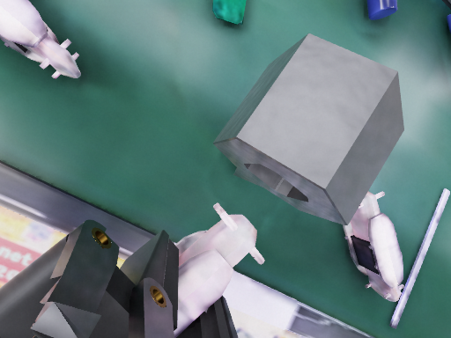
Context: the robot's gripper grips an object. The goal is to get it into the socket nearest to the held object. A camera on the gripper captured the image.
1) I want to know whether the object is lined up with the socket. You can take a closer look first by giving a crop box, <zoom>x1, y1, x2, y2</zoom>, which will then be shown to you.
<zoom>80, 68, 350, 338</zoom>
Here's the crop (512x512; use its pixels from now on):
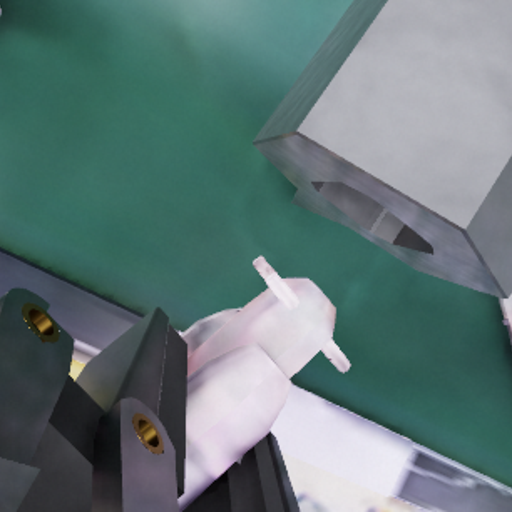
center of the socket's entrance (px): [369, 216]
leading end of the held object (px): [321, 293]
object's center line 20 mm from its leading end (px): [261, 344]
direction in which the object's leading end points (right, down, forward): [0.77, -0.63, 0.11]
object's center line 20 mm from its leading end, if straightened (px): [277, 359]
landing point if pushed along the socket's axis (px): [371, 217]

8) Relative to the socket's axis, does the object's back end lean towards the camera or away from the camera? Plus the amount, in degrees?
1.4° towards

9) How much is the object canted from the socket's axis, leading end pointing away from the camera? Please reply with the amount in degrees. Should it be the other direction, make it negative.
+1.4

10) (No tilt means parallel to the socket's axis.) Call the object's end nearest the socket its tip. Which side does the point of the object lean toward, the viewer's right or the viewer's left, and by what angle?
The viewer's right, 15.9°

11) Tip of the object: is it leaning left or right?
Right.

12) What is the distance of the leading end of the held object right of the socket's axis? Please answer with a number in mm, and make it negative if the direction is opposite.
+0.5
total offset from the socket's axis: 0.6 mm
